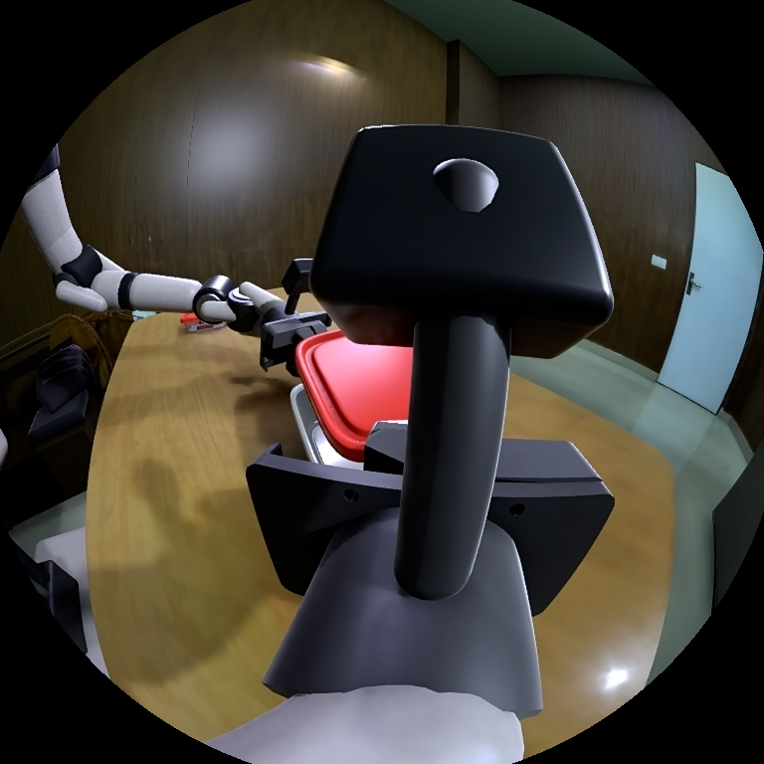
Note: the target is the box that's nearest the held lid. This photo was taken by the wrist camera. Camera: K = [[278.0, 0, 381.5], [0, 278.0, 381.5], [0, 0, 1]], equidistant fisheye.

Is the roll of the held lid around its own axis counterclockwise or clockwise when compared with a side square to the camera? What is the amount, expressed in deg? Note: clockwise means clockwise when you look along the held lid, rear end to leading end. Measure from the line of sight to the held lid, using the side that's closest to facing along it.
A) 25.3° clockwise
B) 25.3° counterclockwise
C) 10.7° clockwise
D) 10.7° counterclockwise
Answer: B
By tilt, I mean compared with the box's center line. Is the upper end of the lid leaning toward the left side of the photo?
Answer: Yes
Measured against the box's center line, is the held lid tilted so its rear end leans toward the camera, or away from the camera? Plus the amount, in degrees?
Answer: Toward, 8.5°
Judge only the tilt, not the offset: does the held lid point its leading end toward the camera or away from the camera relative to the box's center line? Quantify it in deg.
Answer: Away, 8.5°
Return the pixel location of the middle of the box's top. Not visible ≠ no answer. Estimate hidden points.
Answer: (364, 413)
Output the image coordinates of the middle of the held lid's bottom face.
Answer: (379, 373)
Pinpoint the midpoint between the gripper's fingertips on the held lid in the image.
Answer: (431, 428)
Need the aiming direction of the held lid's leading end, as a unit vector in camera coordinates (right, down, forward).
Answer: [0.01, 0.79, 0.61]
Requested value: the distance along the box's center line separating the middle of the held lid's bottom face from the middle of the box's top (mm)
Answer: 40 mm
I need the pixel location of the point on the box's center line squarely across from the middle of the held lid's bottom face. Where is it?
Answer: (366, 372)
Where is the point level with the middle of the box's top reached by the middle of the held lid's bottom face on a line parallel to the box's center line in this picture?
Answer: (377, 414)
